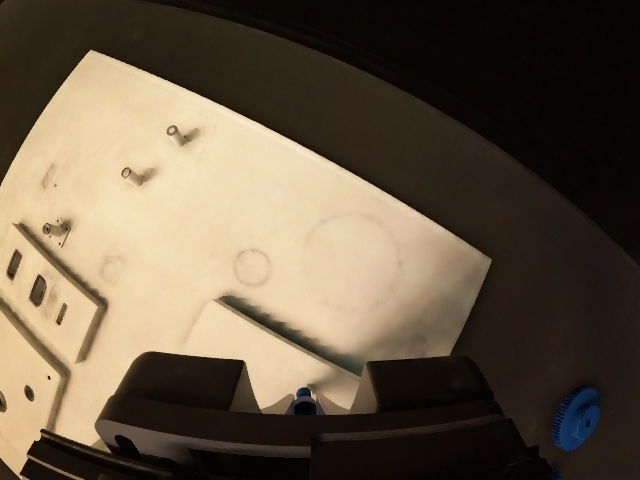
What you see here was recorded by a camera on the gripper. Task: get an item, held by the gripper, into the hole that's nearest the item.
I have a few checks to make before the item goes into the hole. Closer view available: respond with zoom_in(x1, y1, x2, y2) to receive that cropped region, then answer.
zoom_in(250, 340, 350, 440)
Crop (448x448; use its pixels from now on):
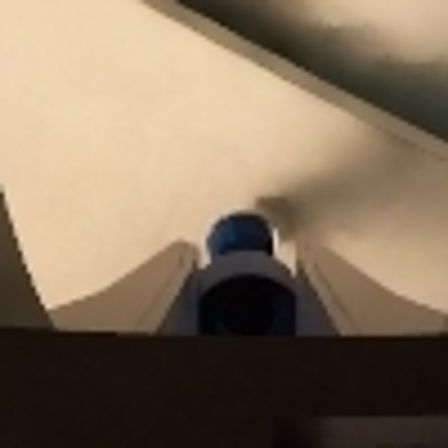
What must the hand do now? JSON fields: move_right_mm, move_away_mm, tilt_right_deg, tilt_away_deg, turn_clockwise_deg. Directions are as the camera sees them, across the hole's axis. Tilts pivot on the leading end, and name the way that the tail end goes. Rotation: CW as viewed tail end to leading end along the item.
{"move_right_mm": 0.2, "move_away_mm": 2.1, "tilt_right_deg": 0, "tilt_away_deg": -1, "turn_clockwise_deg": 0}
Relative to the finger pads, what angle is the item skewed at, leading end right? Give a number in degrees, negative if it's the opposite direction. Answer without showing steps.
-2
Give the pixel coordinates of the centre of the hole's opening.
(242, 243)
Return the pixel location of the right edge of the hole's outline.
(277, 240)
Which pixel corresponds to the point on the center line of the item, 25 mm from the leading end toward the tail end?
(247, 315)
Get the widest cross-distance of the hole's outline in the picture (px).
69 px
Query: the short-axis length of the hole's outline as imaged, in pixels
62 px
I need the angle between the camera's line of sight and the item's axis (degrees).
20°
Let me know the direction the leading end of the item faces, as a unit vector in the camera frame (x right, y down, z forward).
[-0.08, 0.13, 0.99]
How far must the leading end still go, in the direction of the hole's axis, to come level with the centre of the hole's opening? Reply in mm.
5.0 mm
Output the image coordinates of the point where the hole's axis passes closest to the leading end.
(243, 256)
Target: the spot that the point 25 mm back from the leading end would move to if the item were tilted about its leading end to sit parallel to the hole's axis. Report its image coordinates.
(248, 312)
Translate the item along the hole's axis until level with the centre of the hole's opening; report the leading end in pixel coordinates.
(239, 229)
